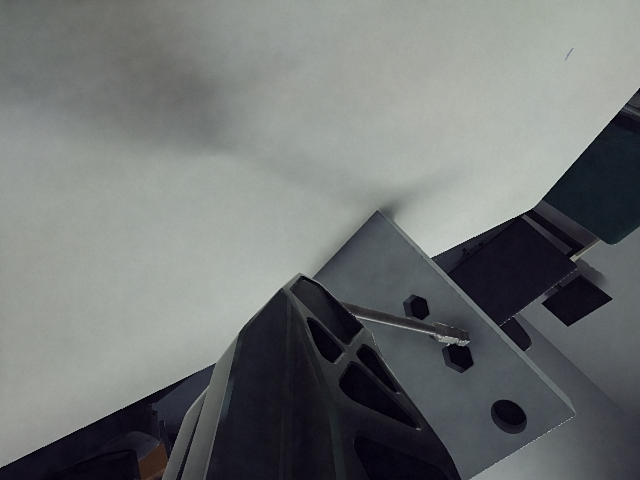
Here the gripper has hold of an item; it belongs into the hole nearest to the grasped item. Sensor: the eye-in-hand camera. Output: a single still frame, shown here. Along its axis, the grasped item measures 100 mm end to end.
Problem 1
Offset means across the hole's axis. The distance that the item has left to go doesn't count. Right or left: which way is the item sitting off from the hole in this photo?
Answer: right
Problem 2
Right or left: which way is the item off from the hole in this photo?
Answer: It's off to the right.
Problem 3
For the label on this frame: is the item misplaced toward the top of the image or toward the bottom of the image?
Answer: Top
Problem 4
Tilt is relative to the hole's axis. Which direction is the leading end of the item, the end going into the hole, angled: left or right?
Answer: right
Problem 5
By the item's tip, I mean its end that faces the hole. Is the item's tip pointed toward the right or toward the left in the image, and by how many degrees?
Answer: Toward the right, 10°
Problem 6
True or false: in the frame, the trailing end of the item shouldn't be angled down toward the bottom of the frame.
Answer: False
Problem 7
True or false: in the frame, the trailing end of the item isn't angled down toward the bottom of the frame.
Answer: True
